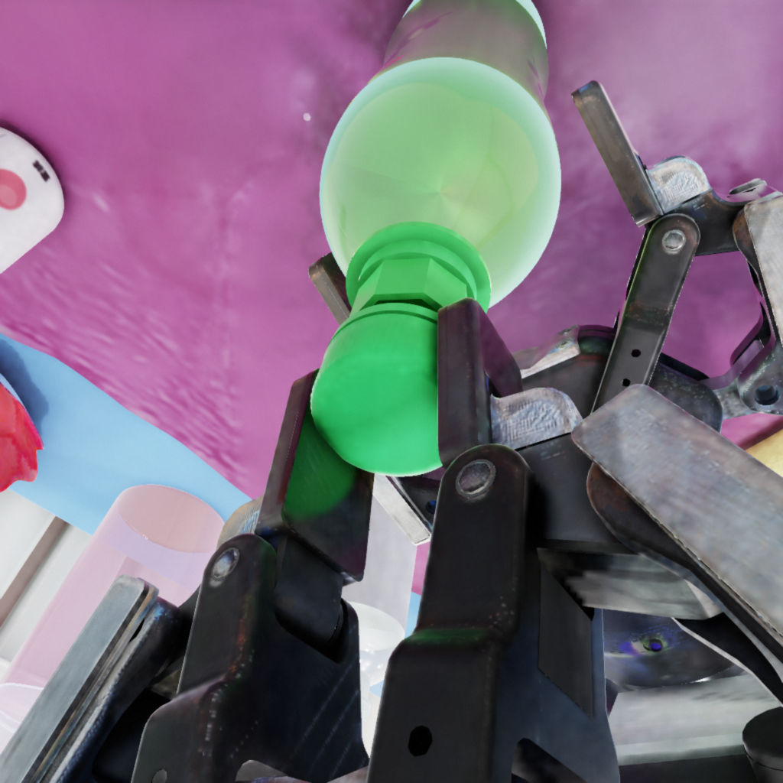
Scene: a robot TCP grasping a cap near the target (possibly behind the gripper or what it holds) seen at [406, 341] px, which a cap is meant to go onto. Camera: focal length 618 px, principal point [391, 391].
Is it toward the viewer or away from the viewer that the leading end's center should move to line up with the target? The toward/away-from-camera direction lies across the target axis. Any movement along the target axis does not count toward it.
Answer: toward
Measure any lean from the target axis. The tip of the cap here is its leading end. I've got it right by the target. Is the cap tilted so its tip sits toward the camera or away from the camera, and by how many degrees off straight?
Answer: Tip away from the camera, 5°
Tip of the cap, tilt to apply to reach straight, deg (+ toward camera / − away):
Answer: 5°
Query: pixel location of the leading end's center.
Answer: [401, 368]
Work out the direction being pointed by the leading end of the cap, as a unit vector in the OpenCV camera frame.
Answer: [0.15, -0.61, 0.78]
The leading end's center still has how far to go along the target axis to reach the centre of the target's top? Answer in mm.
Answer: 5.2 mm
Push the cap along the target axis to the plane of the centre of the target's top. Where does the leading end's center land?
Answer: [405, 351]
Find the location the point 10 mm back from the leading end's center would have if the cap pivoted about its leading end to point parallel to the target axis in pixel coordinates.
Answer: [393, 403]
